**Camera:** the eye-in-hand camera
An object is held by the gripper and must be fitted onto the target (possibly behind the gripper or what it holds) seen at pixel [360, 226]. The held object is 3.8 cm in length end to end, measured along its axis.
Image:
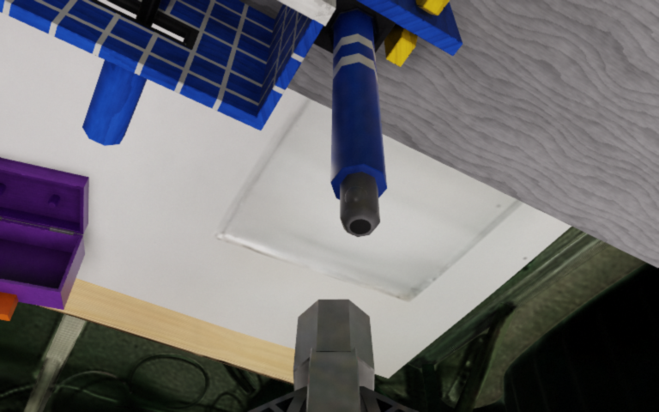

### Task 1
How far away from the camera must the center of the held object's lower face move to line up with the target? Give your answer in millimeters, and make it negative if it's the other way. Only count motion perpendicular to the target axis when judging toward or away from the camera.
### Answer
-23.4
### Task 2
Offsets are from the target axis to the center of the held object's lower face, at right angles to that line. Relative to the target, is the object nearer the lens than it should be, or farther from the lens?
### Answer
Farther
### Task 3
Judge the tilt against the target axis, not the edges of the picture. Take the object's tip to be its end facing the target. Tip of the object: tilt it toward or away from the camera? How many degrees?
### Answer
Toward, 17.4°
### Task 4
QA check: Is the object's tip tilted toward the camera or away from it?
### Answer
The tip is tilted 17.4° away from the camera.
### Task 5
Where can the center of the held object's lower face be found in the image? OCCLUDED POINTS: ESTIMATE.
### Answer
[333, 327]
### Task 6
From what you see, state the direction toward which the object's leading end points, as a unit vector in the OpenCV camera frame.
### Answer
[0.01, -0.43, 0.90]
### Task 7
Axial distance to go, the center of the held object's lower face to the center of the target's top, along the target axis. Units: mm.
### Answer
8.8 mm
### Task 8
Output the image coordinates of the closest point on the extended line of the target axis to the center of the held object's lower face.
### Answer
[361, 258]
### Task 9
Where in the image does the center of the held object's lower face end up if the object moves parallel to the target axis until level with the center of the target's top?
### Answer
[334, 297]
